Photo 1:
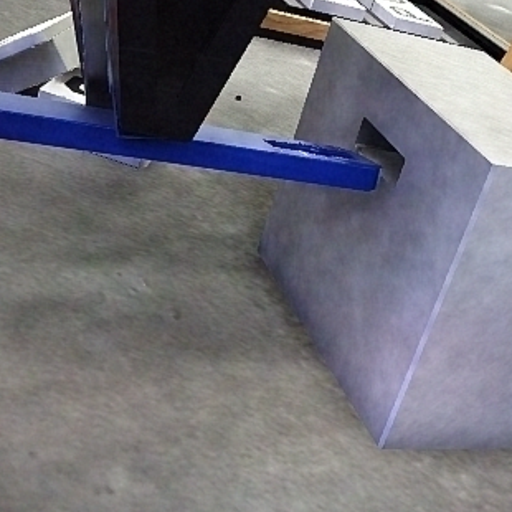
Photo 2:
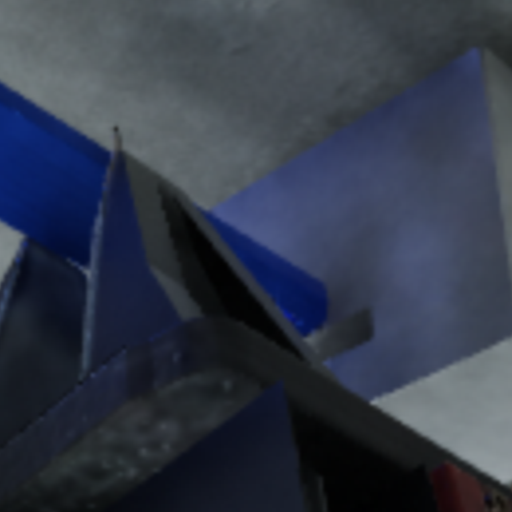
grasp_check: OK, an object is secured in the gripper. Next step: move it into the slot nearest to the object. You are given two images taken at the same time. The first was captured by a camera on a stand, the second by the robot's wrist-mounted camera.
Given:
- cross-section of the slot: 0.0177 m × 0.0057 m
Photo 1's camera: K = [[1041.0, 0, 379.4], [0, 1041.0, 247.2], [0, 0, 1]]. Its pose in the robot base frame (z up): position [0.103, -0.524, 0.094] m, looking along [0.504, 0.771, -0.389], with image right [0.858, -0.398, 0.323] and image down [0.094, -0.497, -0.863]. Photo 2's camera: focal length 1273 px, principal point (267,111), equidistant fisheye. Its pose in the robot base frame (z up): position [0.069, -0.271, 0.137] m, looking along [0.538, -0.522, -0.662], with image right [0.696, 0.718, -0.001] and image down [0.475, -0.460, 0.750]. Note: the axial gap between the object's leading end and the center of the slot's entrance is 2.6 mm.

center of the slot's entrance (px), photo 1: (378,151)
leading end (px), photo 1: (367,170)
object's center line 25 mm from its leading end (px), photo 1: (229,149)
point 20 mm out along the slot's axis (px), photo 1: (272,134)
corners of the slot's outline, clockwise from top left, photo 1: (364,116), (405,159), (394,189), (354,145)
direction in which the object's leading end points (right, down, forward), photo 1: [0.86, 0.10, 0.50]
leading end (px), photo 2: (300,329)
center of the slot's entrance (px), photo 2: (326,343)
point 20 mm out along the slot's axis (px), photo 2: (230,290)
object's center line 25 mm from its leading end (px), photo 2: (179,259)
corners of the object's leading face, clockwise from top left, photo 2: (268,342), (330,295), (335,315), (272,362)
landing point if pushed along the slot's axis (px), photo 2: (312,335)
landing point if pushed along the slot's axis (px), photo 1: (380,172)
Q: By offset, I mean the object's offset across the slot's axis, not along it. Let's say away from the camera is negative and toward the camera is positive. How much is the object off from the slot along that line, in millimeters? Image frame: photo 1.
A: +2 mm
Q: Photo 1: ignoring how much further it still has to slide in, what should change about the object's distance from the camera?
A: make it farther
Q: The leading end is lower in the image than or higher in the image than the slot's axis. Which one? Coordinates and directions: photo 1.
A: lower
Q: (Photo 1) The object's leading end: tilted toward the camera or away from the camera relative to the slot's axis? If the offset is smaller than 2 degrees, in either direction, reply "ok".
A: ok
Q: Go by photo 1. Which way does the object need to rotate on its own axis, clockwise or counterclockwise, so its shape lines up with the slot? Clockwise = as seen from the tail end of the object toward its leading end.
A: clockwise
